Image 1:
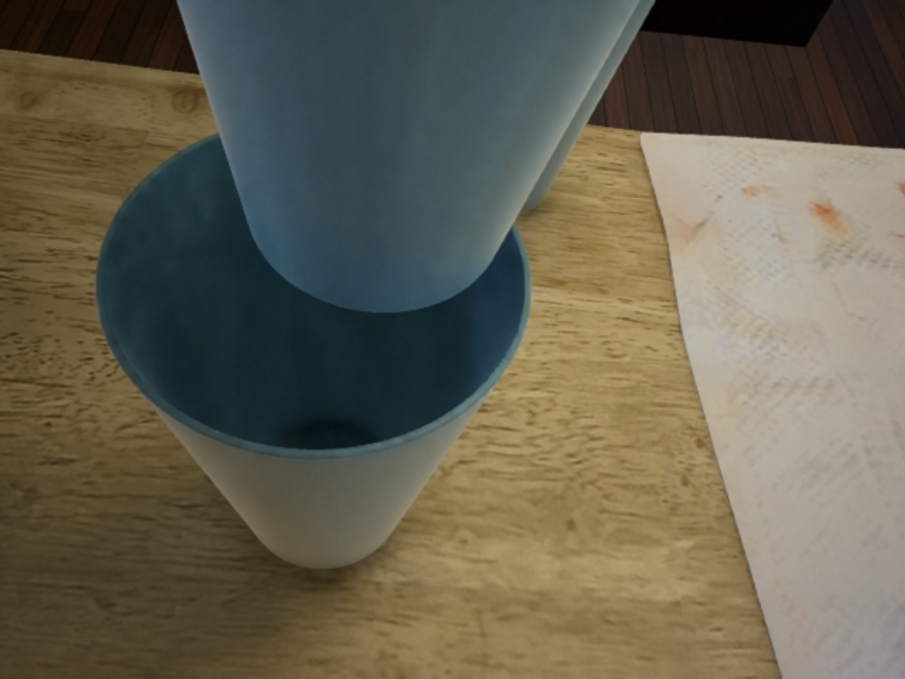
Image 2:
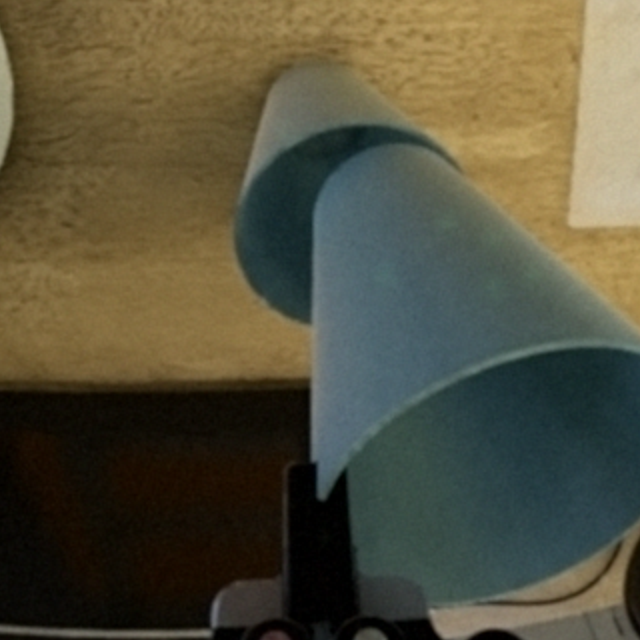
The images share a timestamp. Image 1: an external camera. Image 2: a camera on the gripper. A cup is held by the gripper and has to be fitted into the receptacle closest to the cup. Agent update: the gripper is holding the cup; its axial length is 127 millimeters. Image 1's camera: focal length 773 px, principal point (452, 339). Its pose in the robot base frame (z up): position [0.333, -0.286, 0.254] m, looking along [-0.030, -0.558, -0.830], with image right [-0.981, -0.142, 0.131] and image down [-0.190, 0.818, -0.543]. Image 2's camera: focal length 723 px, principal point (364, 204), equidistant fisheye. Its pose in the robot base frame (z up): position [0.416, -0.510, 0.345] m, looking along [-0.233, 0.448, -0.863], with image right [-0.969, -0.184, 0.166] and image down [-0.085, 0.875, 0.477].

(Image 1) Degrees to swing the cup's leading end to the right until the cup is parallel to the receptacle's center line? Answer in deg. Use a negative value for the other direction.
1

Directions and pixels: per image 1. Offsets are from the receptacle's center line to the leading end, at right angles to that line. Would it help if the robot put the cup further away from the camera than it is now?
No

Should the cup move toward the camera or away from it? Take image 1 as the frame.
toward

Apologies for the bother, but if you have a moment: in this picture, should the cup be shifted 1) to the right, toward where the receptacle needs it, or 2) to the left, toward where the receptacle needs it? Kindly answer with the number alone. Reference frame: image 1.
2

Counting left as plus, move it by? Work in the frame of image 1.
10.9 mm

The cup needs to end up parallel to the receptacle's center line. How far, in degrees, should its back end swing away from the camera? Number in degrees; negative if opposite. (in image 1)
0
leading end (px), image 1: (376, 215)
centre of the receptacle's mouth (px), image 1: (322, 261)
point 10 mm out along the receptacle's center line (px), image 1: (322, 228)
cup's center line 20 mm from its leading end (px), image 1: (384, 144)
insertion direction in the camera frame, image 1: [-0.13, 0.54, 0.83]
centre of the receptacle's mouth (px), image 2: (357, 235)
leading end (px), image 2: (389, 211)
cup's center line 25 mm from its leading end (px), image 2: (406, 249)
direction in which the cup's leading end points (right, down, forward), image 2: [-0.19, -0.48, 0.86]
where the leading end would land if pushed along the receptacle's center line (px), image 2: (387, 206)
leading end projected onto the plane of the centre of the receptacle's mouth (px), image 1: (376, 224)

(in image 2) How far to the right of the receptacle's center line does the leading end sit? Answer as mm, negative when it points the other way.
13.4

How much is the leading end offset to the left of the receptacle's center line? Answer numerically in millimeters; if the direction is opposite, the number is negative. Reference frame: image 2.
-13.4

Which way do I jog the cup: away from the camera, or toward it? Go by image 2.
away

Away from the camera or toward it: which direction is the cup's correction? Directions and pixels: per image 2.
Away from the camera.
